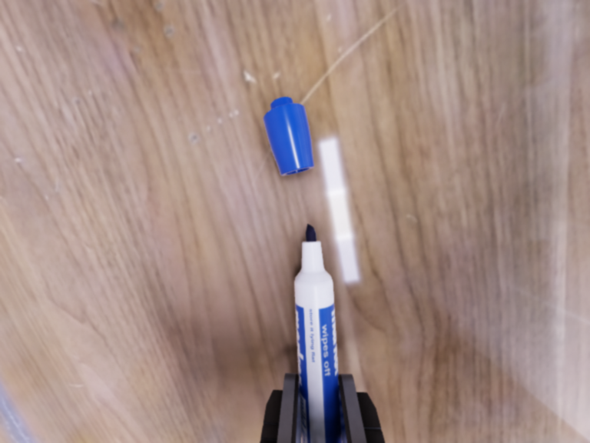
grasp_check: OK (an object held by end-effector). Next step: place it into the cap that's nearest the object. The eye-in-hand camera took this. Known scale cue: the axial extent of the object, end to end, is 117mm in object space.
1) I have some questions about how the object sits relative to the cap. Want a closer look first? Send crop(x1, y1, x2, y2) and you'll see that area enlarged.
crop(220, 120, 400, 300)
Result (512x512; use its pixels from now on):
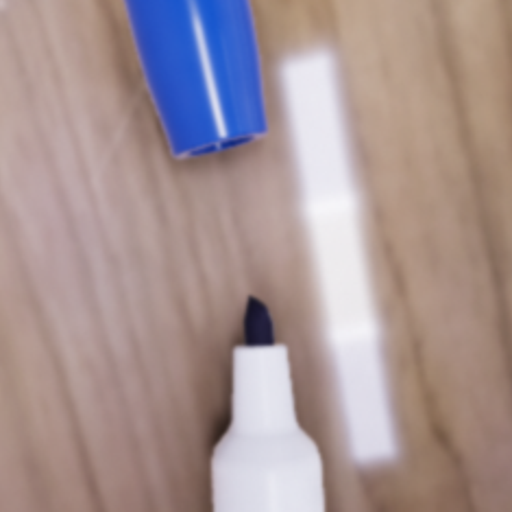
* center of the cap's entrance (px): (220, 146)
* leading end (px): (253, 294)
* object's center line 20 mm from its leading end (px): (259, 413)
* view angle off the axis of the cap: 84 degrees
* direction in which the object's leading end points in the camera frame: [-0.05, -1.00, 0.05]
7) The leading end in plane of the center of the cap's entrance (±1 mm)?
no
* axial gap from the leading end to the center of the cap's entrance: 25 mm
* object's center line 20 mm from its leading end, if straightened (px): (279, 403)
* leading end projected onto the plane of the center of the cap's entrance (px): (219, 149)
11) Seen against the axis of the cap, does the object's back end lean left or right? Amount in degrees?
10 degrees left
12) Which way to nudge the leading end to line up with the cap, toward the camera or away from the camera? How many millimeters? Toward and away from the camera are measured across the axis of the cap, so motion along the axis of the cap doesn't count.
Unclear from this view: probably between 10 mm toward and 4 mm away. I'd look again from closer, or from another side.
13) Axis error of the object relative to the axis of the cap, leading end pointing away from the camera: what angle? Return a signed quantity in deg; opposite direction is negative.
13
